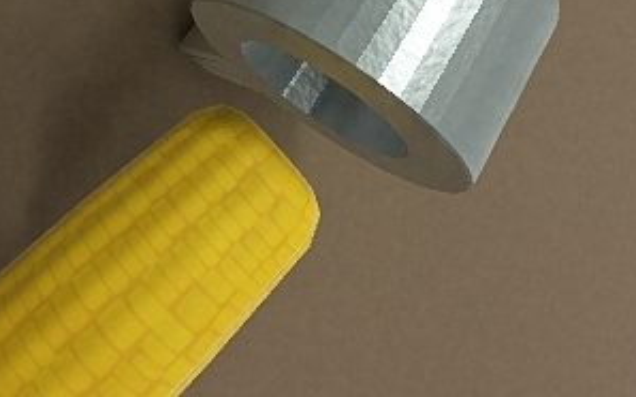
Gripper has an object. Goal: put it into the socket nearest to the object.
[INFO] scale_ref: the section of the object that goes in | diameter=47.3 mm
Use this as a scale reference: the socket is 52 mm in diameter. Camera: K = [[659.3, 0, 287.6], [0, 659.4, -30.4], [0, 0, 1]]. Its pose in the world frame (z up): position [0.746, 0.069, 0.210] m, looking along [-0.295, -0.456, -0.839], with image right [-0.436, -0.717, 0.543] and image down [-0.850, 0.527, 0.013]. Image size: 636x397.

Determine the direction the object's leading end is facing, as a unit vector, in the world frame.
[0.15, -0.97, 0.17]
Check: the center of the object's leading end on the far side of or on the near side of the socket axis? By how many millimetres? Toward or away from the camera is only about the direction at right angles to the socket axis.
Can't tell exactly from this view: somewhere between 5.0 mm to the near side and 6.0 mm to the far side. A closer look or another angle would help.
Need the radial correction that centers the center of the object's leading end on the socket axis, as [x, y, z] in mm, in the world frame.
[0.6, 0.2, 5.1]
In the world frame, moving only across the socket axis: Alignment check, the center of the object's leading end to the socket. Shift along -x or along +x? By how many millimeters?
0.6 mm +x
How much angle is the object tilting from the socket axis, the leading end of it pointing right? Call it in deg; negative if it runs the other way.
13
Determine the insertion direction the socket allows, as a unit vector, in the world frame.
[0.31, -0.95, 0.00]
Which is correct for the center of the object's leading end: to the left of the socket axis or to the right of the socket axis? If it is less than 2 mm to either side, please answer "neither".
Left
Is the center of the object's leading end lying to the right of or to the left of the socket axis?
Left
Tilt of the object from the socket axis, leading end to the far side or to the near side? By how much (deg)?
3° to the near side
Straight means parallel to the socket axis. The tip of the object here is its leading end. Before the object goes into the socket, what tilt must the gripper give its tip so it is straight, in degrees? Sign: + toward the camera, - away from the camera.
-3°
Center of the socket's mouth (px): [321, 100]
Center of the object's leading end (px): [278, 150]
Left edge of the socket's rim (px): [239, 46]
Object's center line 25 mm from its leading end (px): [205, 219]
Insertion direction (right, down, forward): [0.55, -0.76, 0.34]
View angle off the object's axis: 86°
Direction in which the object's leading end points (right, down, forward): [0.73, -0.63, 0.25]
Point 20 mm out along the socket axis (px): [279, 166]
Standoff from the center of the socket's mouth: 16.4 mm
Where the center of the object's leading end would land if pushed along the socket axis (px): [311, 98]
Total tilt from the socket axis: 14°
